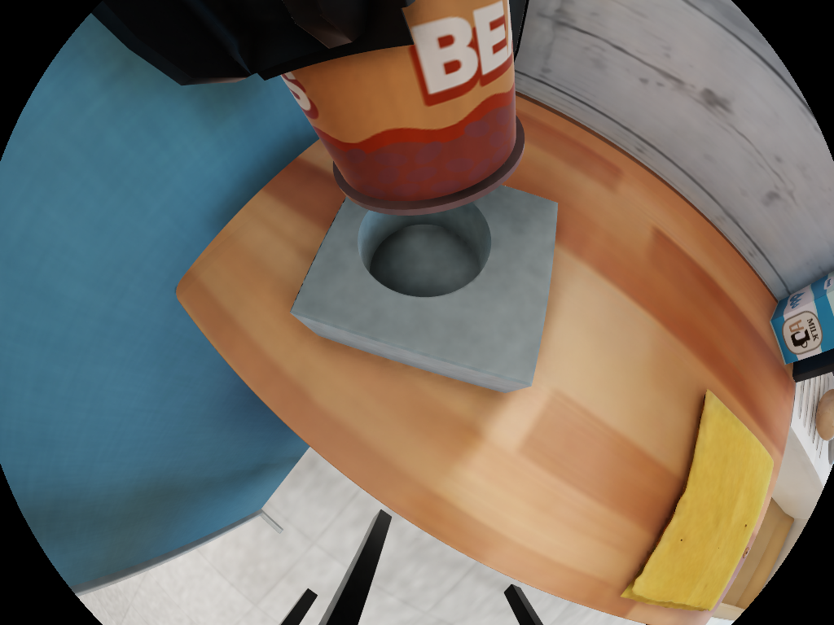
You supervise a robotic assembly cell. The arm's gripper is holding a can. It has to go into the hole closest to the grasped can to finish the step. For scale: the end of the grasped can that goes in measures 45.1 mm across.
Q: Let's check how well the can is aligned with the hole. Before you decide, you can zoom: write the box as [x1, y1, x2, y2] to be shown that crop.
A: [250, 10, 650, 410]
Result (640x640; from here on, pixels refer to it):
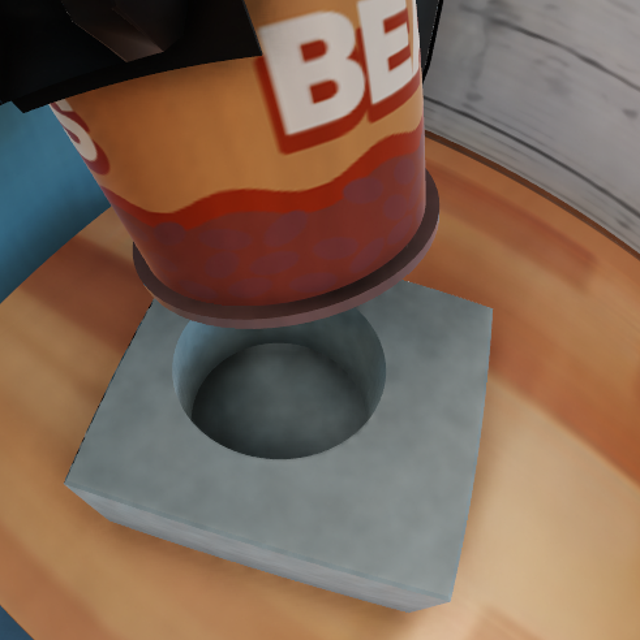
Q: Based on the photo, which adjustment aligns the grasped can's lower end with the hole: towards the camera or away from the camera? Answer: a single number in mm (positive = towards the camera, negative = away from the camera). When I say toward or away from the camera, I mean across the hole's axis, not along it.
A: 0.5
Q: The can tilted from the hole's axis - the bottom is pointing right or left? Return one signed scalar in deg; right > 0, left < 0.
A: 12
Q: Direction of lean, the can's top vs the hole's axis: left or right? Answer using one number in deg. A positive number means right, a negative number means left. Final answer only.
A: -12
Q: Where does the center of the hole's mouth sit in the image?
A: [279, 359]
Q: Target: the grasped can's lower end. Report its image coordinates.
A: [281, 210]
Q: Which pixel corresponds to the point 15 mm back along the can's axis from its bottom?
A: [256, 125]
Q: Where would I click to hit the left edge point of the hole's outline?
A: [172, 360]
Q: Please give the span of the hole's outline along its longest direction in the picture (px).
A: 213
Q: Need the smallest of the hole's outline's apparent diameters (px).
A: 178
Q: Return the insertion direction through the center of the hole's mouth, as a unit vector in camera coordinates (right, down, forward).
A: [0.02, 0.32, 0.95]
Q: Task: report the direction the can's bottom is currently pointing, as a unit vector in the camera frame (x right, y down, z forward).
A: [0.23, 0.34, 0.91]
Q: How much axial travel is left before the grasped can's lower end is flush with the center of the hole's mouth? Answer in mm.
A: 40.2 mm
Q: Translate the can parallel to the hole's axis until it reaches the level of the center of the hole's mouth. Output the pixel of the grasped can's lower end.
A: [279, 357]
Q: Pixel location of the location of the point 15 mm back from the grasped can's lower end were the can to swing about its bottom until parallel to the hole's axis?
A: [281, 125]
